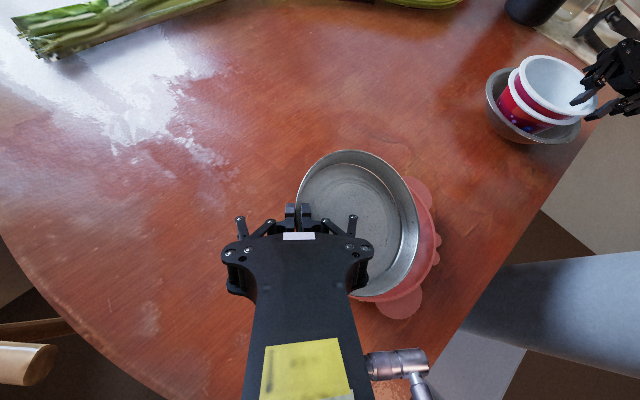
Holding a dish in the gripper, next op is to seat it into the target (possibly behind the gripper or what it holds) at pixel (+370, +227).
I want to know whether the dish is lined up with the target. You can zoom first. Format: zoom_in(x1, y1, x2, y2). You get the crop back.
zoom_in(230, 90, 530, 390)
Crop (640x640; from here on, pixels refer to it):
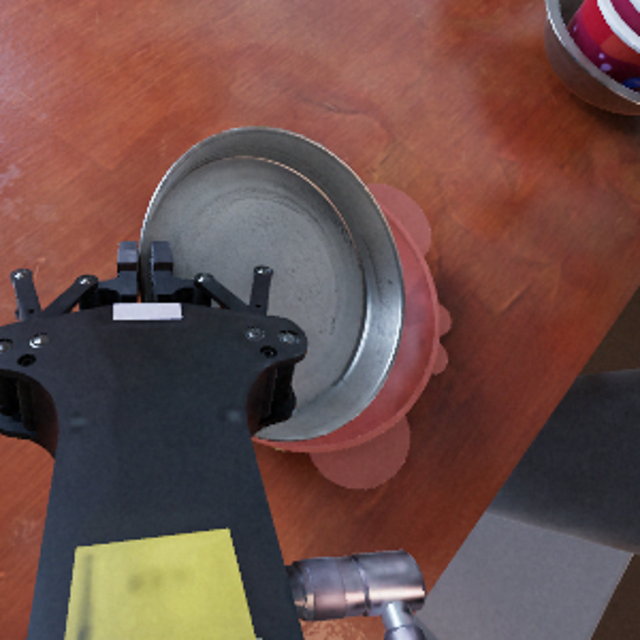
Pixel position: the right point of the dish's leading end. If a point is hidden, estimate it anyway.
[365, 288]
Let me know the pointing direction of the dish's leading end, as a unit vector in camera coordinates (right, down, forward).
[-0.41, 0.22, 0.89]
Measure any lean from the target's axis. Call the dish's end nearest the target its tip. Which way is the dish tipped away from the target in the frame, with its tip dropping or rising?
rising
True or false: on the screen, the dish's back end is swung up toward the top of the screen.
False
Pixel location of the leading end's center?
[263, 279]
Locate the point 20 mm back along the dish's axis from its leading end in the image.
[287, 273]
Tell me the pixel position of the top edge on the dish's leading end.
[264, 158]
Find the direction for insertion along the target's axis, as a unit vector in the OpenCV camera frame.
[-0.11, 0.36, 0.93]
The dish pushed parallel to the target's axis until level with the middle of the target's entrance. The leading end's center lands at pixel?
[252, 292]
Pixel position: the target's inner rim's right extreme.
[431, 297]
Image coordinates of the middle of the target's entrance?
[299, 294]
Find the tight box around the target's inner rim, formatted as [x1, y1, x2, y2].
[160, 171, 433, 446]
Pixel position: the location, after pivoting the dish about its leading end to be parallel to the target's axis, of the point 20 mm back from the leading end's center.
[274, 267]
